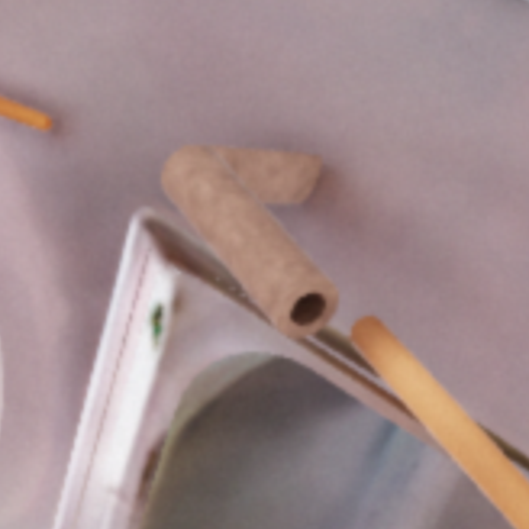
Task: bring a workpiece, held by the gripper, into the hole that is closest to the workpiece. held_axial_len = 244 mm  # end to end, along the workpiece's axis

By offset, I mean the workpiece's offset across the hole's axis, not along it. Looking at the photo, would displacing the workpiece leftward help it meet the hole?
Yes
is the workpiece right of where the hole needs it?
yes
